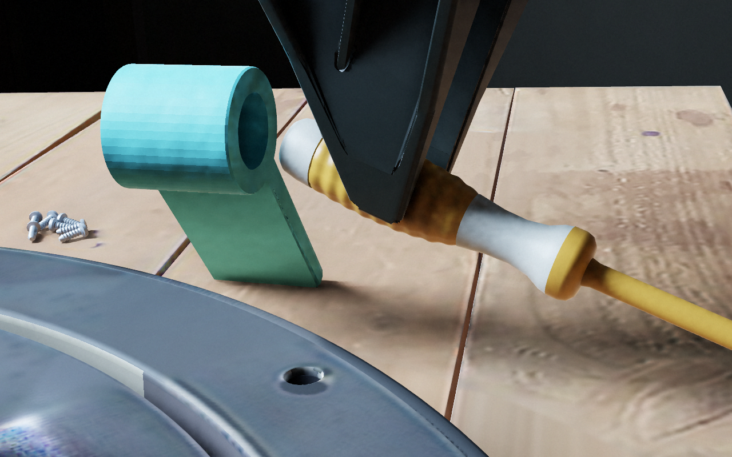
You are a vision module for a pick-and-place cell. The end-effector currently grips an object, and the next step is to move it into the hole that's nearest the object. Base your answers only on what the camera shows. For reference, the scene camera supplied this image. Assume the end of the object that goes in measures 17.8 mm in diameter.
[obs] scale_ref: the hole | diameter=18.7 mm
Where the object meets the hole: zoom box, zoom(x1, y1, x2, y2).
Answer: zoom(210, 0, 580, 370)
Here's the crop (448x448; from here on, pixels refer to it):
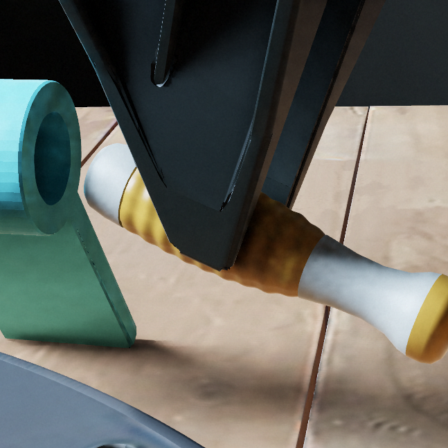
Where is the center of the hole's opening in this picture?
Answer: (53, 158)
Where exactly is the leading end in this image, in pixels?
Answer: (96, 171)
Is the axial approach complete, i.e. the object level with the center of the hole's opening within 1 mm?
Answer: No
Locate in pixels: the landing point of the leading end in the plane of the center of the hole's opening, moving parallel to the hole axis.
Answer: (51, 169)
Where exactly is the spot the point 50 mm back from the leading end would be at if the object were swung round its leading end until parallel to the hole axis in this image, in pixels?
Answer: (345, 181)
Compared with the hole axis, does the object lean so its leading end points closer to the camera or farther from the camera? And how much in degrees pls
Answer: Farther, 3 deg
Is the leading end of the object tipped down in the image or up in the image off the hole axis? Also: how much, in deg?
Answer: Up, 20 deg
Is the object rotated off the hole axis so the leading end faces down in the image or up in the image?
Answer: Up
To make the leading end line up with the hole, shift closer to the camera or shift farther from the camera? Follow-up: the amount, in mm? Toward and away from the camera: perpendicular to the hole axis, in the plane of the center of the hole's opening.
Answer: Farther, 1 mm
